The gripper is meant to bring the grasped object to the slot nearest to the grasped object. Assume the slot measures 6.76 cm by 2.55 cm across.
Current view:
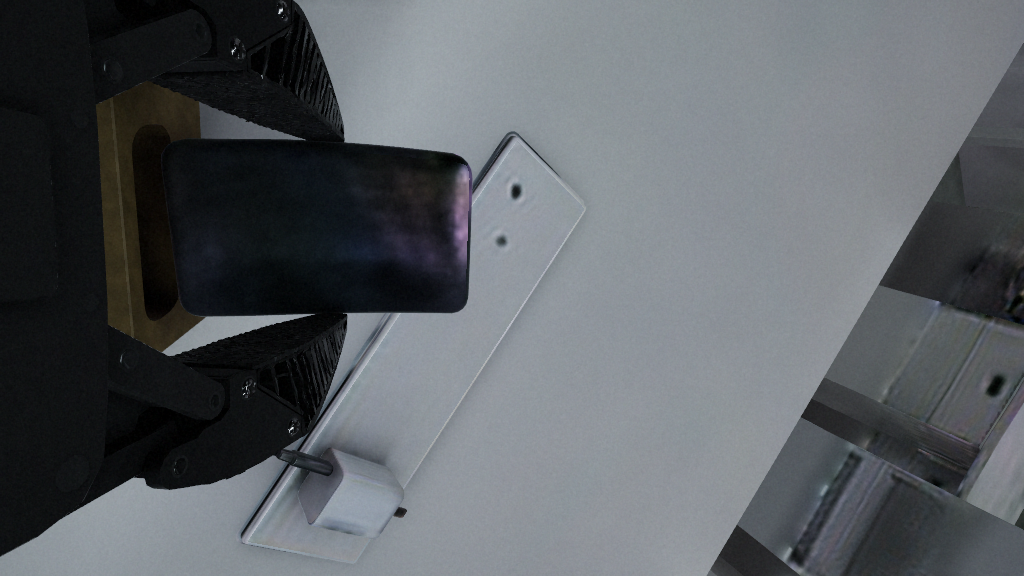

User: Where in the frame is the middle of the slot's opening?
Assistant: [158, 224]

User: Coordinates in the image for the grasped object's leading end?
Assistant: [172, 226]

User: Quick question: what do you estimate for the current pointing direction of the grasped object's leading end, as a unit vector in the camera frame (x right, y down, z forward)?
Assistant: [-0.98, 0.00, -0.19]

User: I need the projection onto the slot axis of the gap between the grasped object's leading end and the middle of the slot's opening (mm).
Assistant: 4.5

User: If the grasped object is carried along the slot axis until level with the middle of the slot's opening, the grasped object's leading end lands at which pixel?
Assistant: [158, 225]

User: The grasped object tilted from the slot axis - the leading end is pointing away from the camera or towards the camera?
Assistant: Towards

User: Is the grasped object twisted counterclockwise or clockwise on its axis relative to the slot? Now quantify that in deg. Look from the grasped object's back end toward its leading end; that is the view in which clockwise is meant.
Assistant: 1° clockwise

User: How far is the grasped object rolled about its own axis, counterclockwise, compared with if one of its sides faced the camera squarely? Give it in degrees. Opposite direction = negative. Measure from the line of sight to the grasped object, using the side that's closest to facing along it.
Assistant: +10

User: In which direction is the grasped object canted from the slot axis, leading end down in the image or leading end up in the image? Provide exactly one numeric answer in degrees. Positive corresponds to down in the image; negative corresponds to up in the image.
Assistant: +4

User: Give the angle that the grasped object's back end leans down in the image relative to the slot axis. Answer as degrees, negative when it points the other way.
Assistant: -4

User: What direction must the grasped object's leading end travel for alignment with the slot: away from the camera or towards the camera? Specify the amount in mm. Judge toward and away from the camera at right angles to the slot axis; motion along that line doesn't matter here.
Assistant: 0.0 mm

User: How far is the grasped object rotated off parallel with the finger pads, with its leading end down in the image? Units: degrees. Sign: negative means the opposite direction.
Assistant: 0
